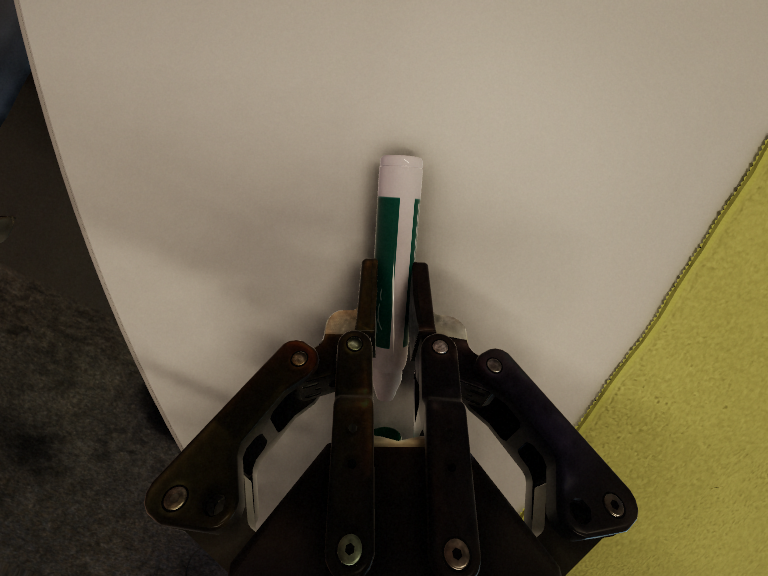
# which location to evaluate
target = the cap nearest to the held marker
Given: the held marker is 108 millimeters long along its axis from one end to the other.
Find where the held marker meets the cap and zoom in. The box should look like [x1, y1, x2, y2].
[270, 270, 490, 490]
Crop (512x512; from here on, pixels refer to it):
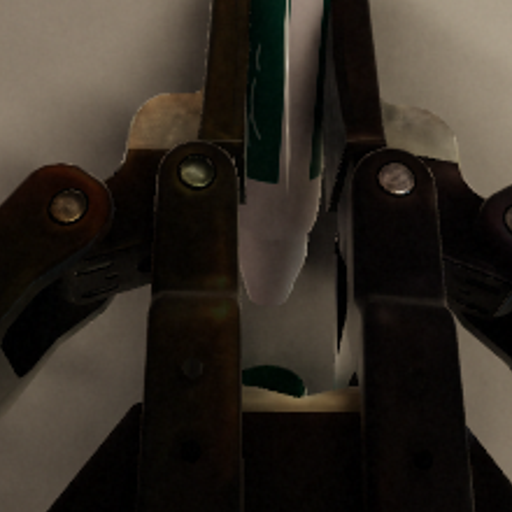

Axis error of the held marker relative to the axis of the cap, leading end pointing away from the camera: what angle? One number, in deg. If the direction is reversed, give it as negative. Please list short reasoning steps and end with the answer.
If it were straight, the held marker would be seen about 60° from end-on
It's seen about 59° from end-on
Its tail end leans 60 - 59 = 1° towards the camera, so its leading end points away from the camera
So: 1

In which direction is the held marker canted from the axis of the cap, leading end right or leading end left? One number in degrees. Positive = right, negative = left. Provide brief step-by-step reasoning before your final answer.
Leading end at [267, 295]
50 mm back along its center line: [284, 60]
If it were straight, that would be at [268, 59]
The difference has a component of 15.2 px right
At about 5.23 px/mm, that's 15.2 / 5.23 = 2.9 mm
Its tail end leans asin(2.9 / 50) = 3° that way, so its leading end points left
So: -3
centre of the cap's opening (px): [267, 387]
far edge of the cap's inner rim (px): [267, 366]
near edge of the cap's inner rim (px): [267, 410]
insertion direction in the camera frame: [0.00, 0.97, 0.22]
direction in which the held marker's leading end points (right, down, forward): [-0.06, 0.97, 0.24]

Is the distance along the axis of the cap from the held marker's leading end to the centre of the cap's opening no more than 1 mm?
no
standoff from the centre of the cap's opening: 20.2 mm
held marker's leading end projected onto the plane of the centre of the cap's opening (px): [267, 382]
